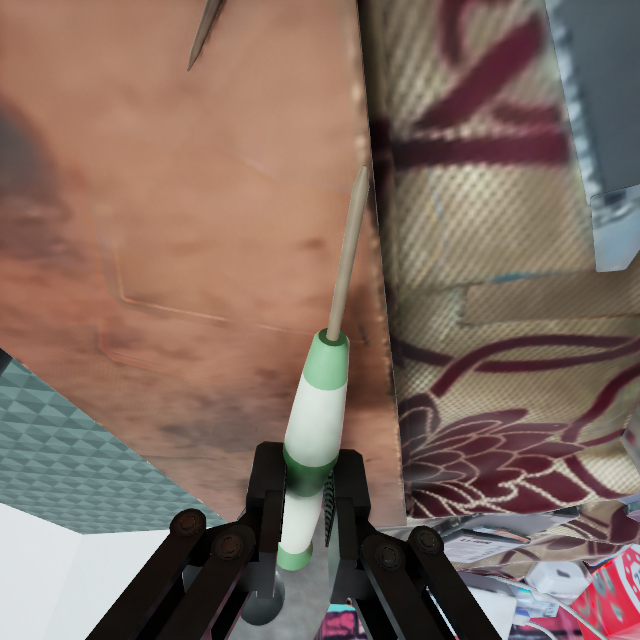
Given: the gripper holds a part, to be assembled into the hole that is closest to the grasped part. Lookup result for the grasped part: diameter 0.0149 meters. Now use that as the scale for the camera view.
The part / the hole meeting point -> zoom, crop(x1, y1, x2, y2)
crop(160, 420, 380, 640)
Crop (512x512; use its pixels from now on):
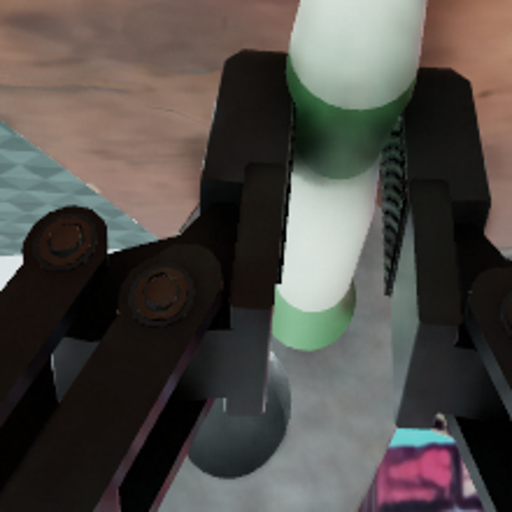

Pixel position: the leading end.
(307, 300)

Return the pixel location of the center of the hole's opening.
(233, 405)

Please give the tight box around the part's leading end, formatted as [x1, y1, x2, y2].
[260, 251, 353, 353]

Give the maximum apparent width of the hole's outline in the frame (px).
142 px

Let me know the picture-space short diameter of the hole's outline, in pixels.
115 px

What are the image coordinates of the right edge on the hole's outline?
(291, 406)

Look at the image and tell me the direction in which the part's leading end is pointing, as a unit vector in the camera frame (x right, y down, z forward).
[-0.12, 0.77, 0.62]

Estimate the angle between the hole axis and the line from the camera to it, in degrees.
7.1°

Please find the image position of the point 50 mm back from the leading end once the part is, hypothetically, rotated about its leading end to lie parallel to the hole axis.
(326, 199)

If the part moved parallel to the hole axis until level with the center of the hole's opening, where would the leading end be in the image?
(301, 330)

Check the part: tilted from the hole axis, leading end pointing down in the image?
Yes

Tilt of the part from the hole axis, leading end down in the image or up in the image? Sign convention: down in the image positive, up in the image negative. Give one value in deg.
8.7

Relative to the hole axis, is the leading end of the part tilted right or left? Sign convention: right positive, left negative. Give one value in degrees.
-1.4

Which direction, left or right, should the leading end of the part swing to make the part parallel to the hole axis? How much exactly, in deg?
Right, 1.4°

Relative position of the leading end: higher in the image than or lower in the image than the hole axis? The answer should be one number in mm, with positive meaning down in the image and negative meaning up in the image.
-10.9

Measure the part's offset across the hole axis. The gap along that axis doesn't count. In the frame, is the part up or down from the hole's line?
It's up from the line in the frame.

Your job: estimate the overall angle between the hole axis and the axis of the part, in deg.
8.8°
